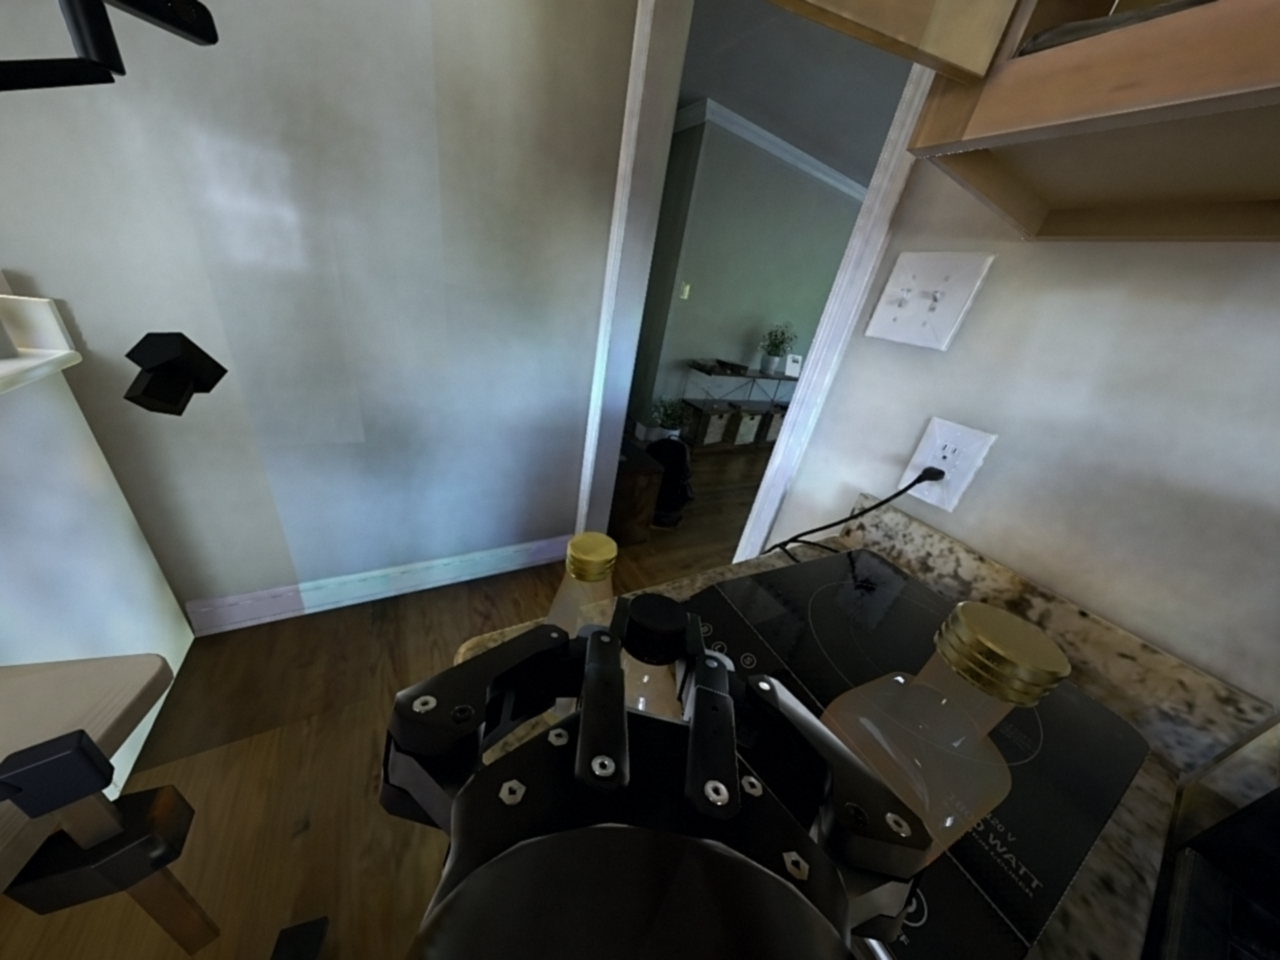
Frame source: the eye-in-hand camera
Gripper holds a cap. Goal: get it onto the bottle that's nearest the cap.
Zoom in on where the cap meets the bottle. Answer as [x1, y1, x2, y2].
[570, 570, 690, 690]
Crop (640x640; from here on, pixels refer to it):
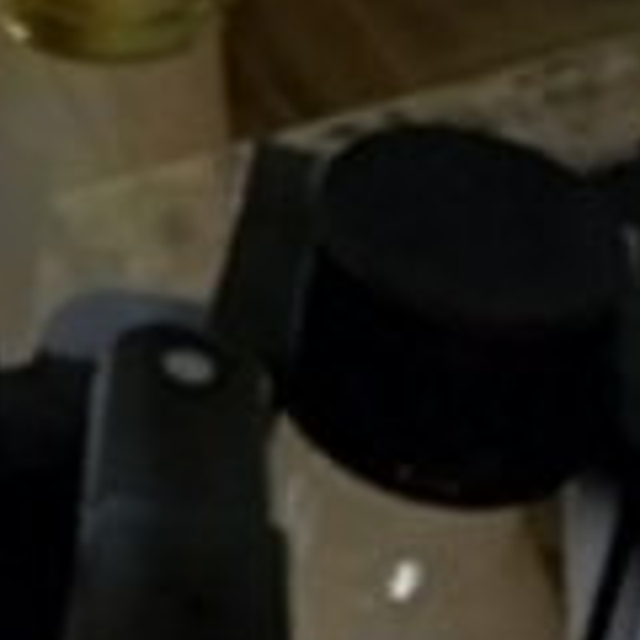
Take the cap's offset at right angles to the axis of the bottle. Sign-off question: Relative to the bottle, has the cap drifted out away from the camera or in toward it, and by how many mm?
In toward the camera, 3.5 mm
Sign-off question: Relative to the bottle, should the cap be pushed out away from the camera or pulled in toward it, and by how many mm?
Out away from the camera, 3.5 mm
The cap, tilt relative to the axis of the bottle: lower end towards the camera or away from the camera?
Towards
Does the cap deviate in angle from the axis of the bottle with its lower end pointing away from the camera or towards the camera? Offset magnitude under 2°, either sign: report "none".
Towards
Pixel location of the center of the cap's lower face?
(432, 388)
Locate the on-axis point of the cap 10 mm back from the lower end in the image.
(456, 293)
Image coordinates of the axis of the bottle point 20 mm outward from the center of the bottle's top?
(455, 230)
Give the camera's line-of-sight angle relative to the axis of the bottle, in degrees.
41
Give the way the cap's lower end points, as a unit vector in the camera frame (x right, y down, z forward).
[-0.20, 0.95, 0.25]
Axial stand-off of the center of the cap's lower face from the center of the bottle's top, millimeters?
4.6 mm
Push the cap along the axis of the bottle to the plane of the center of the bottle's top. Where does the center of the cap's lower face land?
(422, 423)
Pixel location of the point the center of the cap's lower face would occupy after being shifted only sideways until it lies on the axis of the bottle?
(422, 352)
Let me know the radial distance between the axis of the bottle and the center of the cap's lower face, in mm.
3.9
